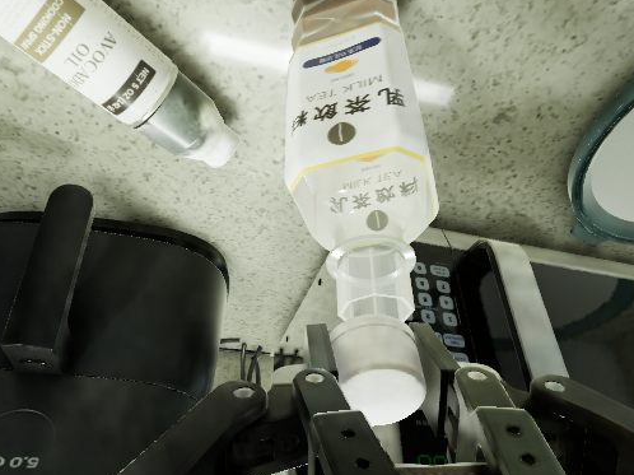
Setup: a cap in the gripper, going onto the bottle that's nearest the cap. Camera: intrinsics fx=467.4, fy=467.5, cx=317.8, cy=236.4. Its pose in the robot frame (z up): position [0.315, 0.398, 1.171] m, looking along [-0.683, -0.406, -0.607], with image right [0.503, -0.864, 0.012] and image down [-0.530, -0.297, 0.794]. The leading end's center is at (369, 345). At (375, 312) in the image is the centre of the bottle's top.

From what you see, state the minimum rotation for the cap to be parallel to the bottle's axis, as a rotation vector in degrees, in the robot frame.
[6, -15, 0]
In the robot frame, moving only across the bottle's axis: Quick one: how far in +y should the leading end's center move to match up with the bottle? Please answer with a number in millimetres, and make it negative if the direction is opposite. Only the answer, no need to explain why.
+2.2
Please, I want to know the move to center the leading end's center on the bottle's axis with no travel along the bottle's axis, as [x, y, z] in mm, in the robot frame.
[8.2, 2.2, 0.0]
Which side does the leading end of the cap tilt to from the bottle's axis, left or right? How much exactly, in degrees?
Left, 4°
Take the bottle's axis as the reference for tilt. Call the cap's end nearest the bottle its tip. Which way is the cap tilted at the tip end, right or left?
Left
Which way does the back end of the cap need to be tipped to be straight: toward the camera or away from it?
The back end needs to be tipped away from the camera.
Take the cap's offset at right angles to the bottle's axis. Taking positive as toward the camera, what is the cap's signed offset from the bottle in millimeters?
-7.9 mm
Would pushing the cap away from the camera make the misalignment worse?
Yes
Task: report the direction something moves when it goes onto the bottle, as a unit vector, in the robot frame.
[0.00, 0.00, -1.00]
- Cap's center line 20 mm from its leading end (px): (377, 394)
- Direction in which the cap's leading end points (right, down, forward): [-0.05, -0.59, 0.80]
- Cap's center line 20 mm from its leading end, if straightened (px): (374, 402)
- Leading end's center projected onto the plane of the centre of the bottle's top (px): (367, 323)
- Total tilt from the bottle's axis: 16°
